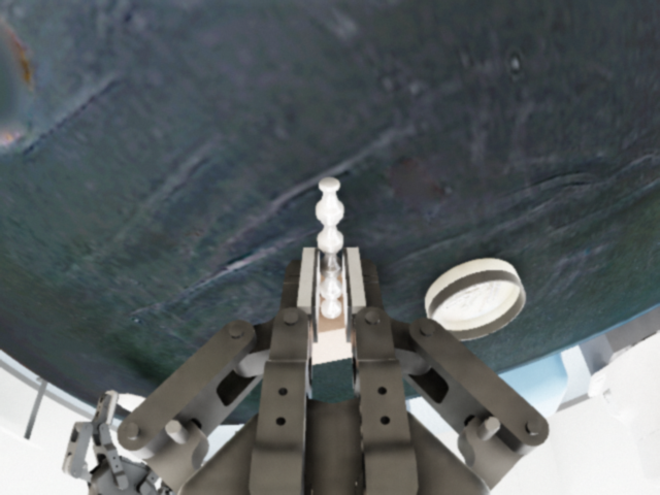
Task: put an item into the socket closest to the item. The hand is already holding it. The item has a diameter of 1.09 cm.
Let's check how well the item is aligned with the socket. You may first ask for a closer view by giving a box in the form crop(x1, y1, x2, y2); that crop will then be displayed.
crop(250, 260, 360, 370)
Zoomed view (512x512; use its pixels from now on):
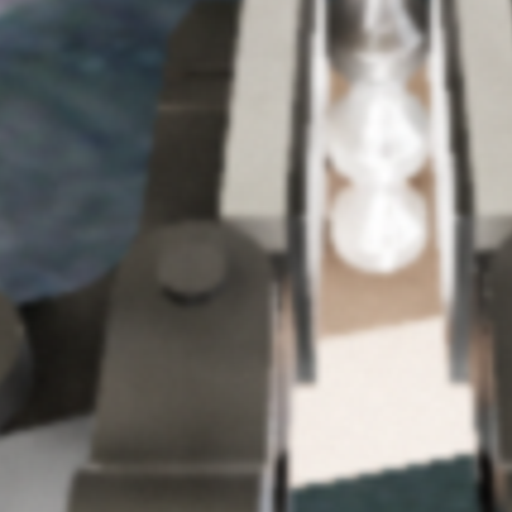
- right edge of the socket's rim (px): [433, 194]
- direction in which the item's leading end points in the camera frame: [0.01, 0.73, 0.69]
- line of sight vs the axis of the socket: 37 degrees
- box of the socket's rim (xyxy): [318, 149, 432, 240]
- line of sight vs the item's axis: 36 degrees
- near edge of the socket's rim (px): [375, 240]
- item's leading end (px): [379, 234]
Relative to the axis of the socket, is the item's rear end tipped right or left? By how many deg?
left, 1 degree
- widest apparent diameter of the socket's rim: 114 px
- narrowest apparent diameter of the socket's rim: 90 px
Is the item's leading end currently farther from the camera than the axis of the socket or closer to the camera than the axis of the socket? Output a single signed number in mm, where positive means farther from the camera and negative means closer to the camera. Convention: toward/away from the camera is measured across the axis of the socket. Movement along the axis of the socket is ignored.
-6.7
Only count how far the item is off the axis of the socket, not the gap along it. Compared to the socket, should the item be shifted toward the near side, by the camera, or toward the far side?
Toward the far side, 6.7 mm.
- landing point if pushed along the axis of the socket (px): [379, 239]
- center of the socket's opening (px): [375, 194]
